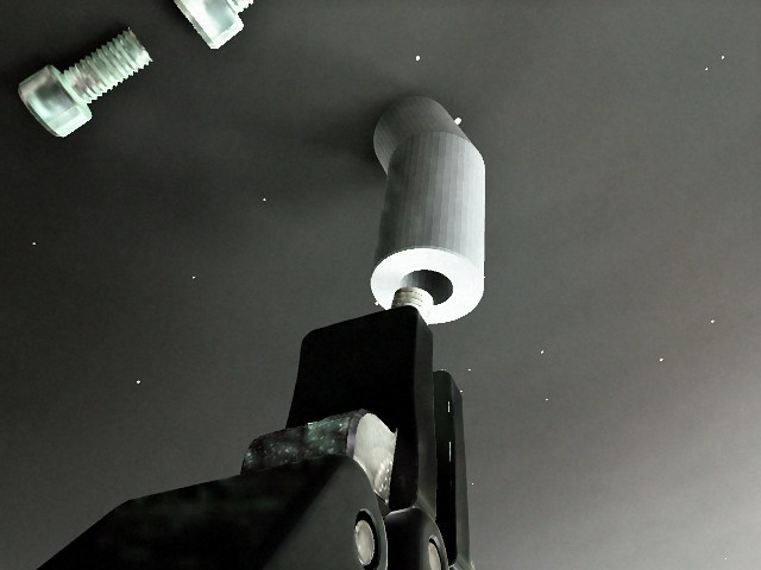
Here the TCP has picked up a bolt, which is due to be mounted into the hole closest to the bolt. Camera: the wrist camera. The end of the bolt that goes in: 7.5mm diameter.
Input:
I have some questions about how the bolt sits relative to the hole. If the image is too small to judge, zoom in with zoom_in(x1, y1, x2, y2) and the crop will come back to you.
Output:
zoom_in(350, 220, 490, 360)
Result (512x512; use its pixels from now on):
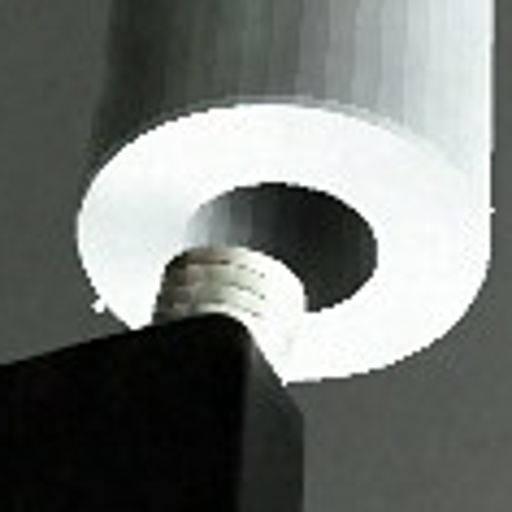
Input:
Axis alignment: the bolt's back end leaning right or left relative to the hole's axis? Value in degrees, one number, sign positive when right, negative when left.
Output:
-7
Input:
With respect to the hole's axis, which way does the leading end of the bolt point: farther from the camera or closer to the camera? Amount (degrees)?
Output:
Closer, 4°
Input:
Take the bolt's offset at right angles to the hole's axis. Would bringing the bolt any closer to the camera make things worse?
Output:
Yes
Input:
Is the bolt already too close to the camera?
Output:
Yes
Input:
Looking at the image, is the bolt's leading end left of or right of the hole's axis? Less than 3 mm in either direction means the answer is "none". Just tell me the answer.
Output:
none
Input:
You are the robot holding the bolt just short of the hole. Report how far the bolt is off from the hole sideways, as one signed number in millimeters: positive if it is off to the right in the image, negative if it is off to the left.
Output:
-2 mm
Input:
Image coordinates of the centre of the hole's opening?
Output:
x=280, y=250
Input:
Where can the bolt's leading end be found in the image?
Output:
x=233, y=291
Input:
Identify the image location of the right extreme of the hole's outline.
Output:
x=379, y=259
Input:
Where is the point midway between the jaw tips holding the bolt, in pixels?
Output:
x=127, y=508
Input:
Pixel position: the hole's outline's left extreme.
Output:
x=180, y=241
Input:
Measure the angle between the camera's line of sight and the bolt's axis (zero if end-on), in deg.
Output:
54°
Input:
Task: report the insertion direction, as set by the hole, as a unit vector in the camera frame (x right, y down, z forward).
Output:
[0.11, -0.74, 0.67]
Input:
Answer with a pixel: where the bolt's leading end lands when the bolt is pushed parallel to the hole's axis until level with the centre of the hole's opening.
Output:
x=240, y=220
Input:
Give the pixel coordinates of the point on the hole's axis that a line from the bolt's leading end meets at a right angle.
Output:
x=273, y=321
